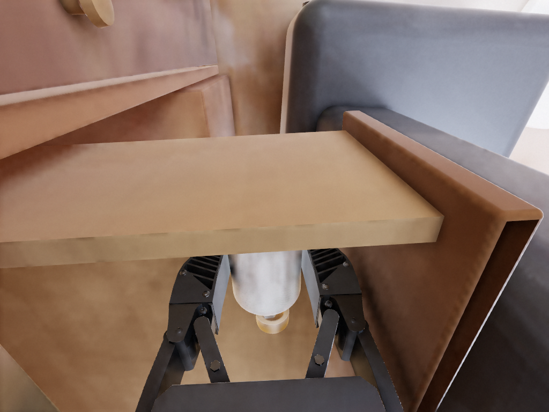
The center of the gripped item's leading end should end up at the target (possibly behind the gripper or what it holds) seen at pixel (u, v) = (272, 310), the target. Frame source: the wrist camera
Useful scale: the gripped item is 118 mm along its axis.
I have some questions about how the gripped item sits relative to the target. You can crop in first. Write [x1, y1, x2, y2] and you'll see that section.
[210, 260, 310, 360]
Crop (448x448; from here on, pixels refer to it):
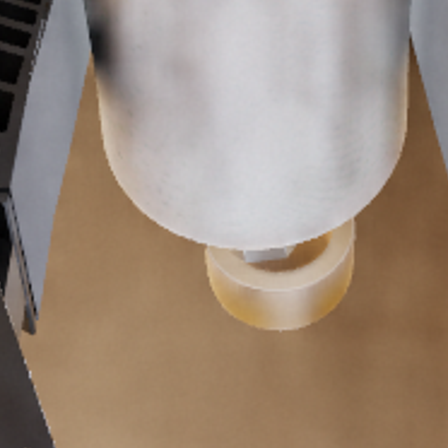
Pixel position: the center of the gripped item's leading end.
(260, 219)
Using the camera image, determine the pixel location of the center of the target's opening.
(278, 224)
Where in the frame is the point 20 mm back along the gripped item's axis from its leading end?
(256, 140)
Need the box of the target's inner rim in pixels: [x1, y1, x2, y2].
[224, 180, 333, 272]
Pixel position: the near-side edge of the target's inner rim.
(281, 272)
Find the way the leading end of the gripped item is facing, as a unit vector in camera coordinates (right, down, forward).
[0.02, 0.87, 0.50]
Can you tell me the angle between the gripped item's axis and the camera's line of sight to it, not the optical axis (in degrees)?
39°
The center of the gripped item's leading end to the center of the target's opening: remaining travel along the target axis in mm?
1.4 mm
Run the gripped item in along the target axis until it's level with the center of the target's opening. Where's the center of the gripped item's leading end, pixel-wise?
(260, 224)
